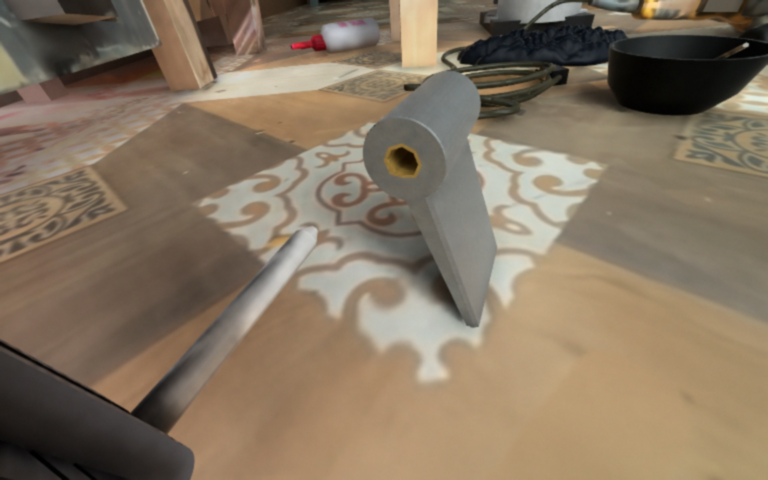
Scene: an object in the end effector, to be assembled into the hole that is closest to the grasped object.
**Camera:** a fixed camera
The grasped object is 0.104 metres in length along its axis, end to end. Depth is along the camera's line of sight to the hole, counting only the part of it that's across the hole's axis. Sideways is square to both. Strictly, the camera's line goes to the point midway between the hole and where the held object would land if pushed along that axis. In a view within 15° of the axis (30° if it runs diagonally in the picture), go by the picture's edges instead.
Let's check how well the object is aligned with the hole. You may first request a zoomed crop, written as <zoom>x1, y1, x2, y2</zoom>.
<zoom>140, 80, 440, 380</zoom>
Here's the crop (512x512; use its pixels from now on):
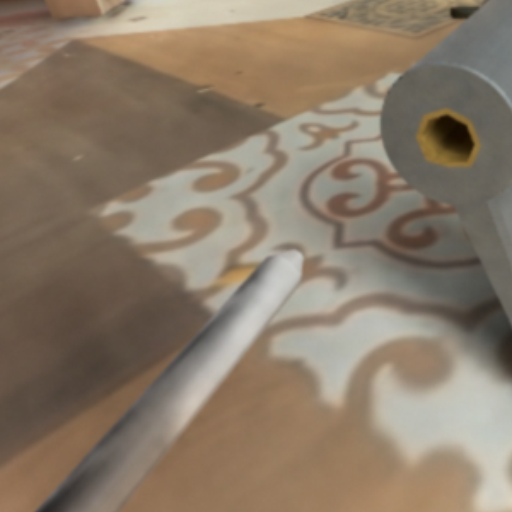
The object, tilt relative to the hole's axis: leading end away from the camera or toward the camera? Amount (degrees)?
Toward, 2 degrees
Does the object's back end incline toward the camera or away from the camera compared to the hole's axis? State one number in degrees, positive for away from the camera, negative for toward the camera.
2
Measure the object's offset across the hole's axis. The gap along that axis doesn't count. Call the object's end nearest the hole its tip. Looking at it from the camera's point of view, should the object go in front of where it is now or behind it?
front
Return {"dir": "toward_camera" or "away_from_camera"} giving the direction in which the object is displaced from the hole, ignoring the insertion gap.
{"dir": "away_from_camera"}
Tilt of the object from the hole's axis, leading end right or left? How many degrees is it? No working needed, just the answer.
Left, 2 degrees
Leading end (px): (296, 255)
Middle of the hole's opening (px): (447, 141)
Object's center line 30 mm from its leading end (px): (118, 466)
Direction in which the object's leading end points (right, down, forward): [0.39, -0.65, 0.65]
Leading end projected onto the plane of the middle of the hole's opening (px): (393, 151)
